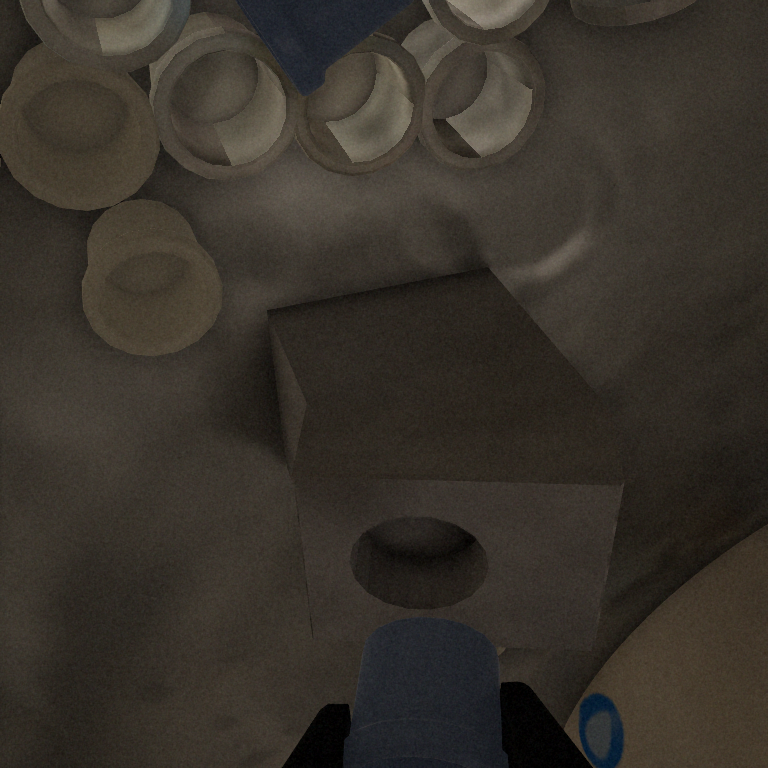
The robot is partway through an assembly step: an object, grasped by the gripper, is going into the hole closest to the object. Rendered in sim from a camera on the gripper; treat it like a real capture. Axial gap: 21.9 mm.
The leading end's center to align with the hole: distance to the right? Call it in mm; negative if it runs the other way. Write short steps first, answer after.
Leading end at (430, 652), hole at (418, 565)
Gap along the axis ≈ 21.9 mm
Pushed straight in, it lands at (435, 523)
Its miss has a component of 14.8 px to the right
Scale that way ≈ 6.89 px/mm
Offset = 14.8 / 6.89 = 2.1 mm
Answer: -2.1

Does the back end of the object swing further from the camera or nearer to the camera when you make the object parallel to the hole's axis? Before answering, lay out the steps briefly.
Leading end at (430, 652)
10 mm back along its center line: (425, 730)
If it were straight, that would be at (428, 726)
The difference has a component of 4.2 px further from the camera
At about 4.87 px/mm, that's 4.2 / 4.87 = 0.9 mm
Its back end leans asin(0.9 / 10) = 5° that way, so its leading end points nearer to the camera
Answer: nearer

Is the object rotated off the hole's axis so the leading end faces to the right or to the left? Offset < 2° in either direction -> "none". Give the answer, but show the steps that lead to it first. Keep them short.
Leading end at (430, 652)
10 mm back along its center line: (425, 730)
If it were straight, that would be at (428, 726)
The difference has a component of 2.1 px to the left
At about 8.71 px/mm, that's 2.1 / 8.71 = 0.2 mm
Its back end leans asin(0.2 / 10) = 1° that way, so its leading end points to the right
Answer: none

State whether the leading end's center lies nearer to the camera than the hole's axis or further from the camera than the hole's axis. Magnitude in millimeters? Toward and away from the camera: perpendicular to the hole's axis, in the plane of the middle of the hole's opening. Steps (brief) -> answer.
Leading end at (430, 652), hole at (418, 565)
Gap along the axis ≈ 21.9 mm
Pushed straight in, it lands at (435, 523)
Its miss has a component of 42.8 px nearer to the camera
Scale that way ≈ 4.7 px/mm
Offset = 42.8 / 4.7 = 9.1 mm
Answer: 9.1 mm nearer
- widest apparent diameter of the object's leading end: 136 px
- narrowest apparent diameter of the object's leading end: 73 px
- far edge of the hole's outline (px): (417, 609)
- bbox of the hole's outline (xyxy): [349, 516, 488, 609]
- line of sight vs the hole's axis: 49°
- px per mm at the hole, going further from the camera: 4.5
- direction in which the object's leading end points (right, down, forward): [0.09, -0.68, 0.73]
